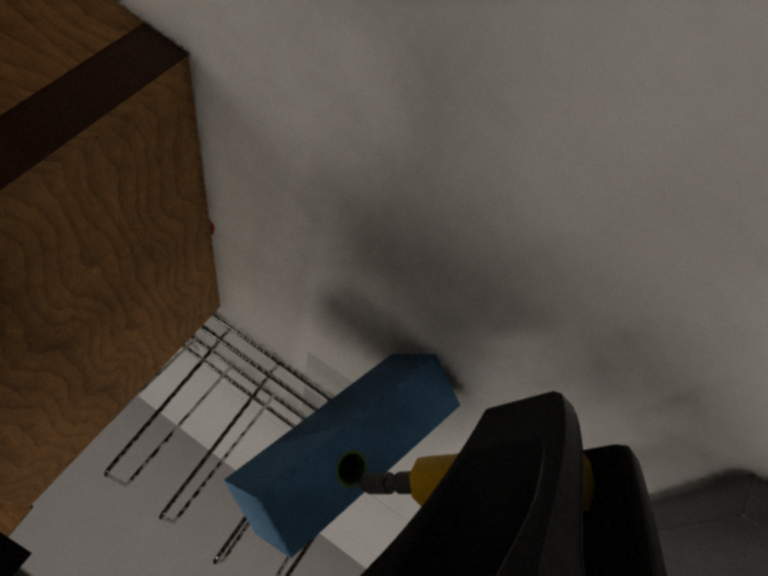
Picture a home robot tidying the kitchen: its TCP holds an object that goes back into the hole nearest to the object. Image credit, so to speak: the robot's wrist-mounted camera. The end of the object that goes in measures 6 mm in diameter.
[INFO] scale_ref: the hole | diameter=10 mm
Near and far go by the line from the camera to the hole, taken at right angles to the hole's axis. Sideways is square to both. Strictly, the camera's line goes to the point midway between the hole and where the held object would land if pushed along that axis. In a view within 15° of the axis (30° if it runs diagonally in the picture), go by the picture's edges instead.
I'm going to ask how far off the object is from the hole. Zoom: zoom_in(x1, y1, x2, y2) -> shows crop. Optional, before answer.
zoom_in(290, 380, 460, 550)
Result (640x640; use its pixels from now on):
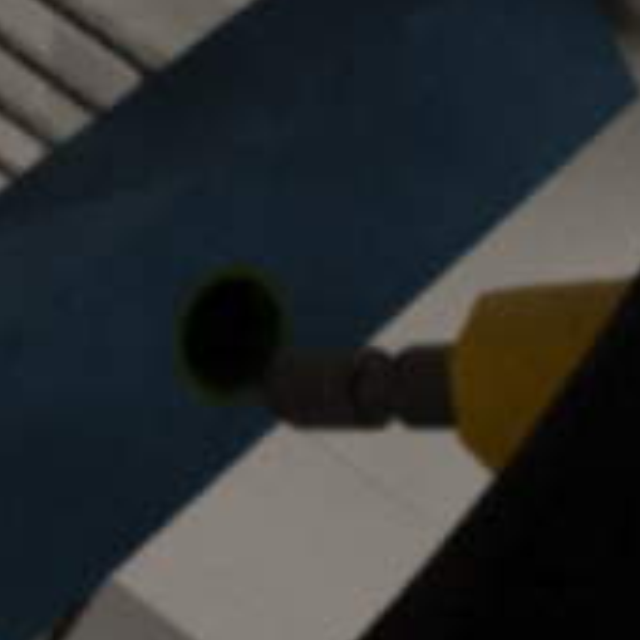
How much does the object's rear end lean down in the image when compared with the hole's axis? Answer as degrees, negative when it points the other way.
-12
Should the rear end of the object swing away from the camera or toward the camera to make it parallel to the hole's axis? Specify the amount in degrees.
1° toward
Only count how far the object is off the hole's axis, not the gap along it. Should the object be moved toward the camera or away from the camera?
away from the camera
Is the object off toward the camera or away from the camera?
toward the camera
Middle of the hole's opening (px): (232, 334)
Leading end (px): (266, 391)
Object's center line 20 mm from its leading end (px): (430, 386)
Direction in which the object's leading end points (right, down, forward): [-0.63, 0.27, 0.73]
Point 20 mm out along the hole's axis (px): (361, 375)
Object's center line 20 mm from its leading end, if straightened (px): (412, 442)
